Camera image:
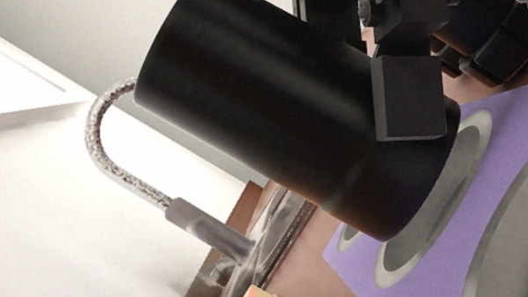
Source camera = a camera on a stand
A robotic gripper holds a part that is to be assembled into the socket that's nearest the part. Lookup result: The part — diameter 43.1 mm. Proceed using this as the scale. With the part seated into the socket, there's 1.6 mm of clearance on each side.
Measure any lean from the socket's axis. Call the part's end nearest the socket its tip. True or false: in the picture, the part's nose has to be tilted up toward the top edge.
False
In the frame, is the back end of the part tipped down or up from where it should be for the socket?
down
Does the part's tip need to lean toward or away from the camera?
It needs to lean toward the camera.
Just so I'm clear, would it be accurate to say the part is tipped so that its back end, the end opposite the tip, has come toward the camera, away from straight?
Yes
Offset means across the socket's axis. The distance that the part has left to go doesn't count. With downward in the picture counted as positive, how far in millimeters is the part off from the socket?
-4 mm
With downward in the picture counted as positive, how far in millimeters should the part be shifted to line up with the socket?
+4 mm
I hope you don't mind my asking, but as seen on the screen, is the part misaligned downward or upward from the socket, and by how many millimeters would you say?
Upward, 4 mm
